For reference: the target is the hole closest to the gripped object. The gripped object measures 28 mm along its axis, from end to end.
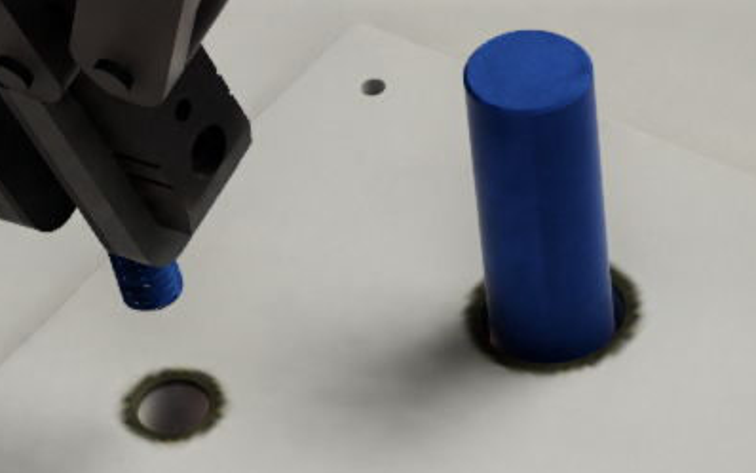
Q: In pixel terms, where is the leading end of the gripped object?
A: (153, 292)
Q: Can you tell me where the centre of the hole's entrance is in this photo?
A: (172, 405)
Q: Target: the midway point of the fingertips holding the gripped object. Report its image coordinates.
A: (105, 149)
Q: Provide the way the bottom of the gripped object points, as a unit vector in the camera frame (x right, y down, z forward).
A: [0.23, 0.69, 0.68]
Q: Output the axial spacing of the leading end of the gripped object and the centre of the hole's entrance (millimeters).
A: 18 mm
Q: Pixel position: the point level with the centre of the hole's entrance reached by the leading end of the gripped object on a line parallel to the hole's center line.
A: (171, 396)
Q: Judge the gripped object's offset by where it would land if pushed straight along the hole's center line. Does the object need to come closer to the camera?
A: Yes.
